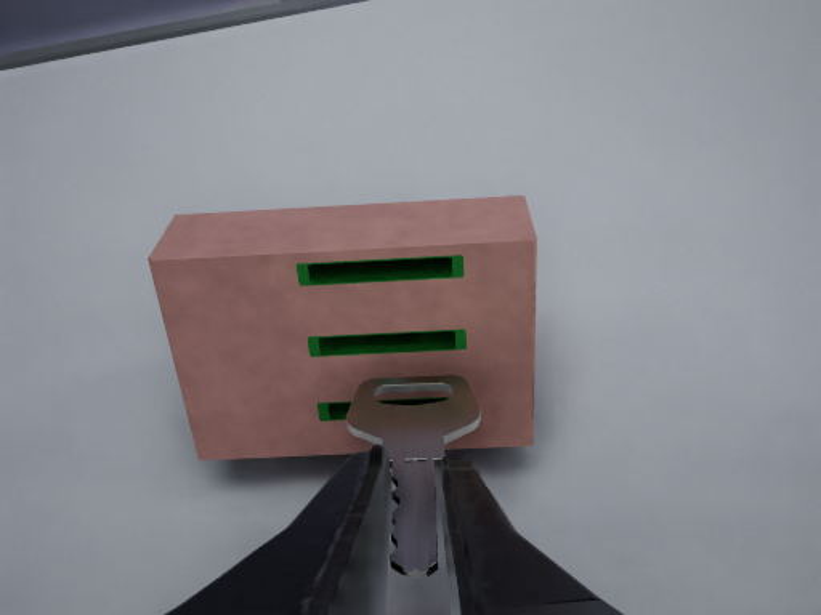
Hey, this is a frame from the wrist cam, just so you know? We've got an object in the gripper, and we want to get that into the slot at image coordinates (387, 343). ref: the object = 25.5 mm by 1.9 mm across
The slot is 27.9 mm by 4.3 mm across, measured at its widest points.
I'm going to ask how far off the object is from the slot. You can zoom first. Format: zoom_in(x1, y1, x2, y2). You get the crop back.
zoom_in(210, 185, 640, 615)
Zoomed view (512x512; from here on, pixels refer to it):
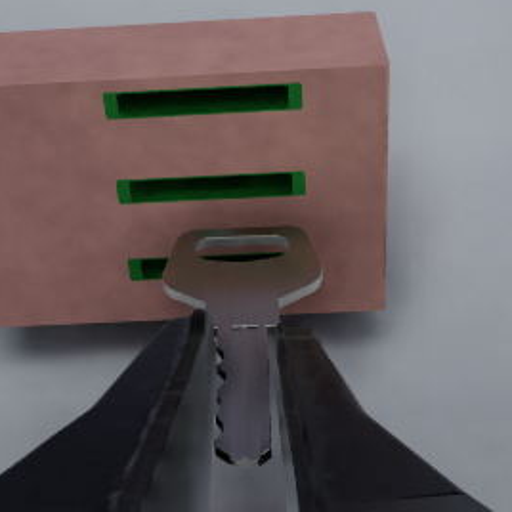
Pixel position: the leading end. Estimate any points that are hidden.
(242, 231)
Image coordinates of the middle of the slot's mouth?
(210, 187)
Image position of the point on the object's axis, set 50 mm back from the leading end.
(242, 462)
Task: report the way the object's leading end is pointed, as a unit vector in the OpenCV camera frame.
[0.00, -0.50, 0.86]
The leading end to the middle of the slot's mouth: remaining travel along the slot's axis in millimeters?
5 mm
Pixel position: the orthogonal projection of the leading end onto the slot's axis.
(210, 204)
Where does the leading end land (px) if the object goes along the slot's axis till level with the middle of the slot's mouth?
(242, 214)
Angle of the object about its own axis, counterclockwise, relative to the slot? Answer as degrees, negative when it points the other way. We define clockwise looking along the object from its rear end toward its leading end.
-1
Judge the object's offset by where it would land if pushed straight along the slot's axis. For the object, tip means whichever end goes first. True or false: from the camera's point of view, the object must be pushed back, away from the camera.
False
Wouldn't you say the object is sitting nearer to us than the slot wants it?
No
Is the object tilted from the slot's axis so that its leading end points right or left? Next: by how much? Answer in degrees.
0°
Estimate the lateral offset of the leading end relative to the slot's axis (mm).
8 mm
